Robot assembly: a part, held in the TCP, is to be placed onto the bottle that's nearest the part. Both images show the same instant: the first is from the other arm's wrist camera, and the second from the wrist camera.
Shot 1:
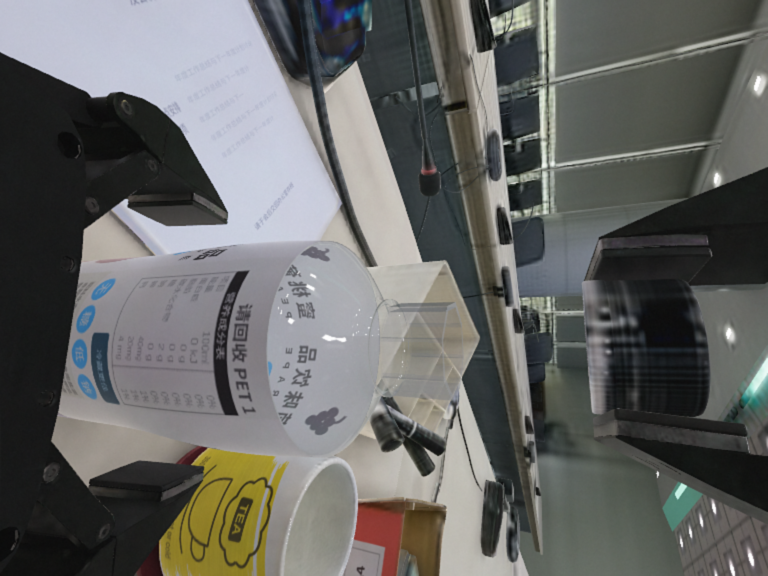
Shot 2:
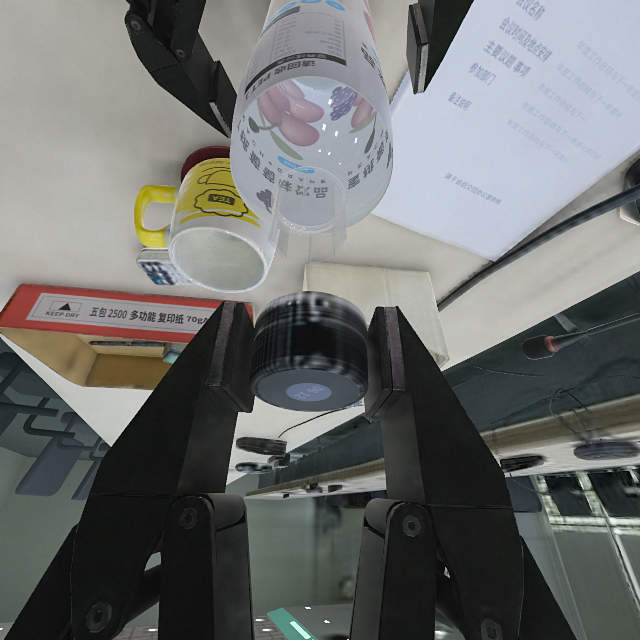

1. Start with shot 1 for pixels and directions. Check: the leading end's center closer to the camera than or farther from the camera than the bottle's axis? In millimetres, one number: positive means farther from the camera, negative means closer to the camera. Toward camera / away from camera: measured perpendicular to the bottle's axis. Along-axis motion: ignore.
3.6

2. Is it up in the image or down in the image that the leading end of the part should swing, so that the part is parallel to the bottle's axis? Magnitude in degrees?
up, 1°

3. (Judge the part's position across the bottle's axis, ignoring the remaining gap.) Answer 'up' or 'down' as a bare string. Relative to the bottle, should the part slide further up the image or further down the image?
down

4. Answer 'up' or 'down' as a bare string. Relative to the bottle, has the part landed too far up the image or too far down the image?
up

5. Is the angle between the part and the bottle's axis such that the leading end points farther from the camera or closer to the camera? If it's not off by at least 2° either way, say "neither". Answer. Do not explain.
farther

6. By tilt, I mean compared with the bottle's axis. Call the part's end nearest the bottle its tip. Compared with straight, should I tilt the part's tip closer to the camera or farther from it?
Closer to the camera.

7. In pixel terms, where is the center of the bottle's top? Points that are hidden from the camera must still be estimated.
(454, 349)

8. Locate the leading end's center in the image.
(586, 345)

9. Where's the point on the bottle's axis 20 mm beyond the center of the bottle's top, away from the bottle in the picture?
(533, 351)

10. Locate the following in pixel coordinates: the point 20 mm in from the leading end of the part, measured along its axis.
(689, 346)

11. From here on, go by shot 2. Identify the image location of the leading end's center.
(311, 326)

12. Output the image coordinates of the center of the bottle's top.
(306, 239)

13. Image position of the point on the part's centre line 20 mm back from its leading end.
(308, 391)

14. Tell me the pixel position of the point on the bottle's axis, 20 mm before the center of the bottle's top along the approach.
(304, 287)

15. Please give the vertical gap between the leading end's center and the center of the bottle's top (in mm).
32.0 mm

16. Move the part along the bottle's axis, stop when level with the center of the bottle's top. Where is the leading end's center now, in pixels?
(314, 246)

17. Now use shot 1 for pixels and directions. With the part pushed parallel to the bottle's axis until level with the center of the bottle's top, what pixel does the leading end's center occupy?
(456, 343)

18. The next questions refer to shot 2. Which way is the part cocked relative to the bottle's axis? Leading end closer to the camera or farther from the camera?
farther

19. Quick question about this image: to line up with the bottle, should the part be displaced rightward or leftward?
It should be displaced leftward.

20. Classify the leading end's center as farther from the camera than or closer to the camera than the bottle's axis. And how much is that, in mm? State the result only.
farther, 3.0 mm
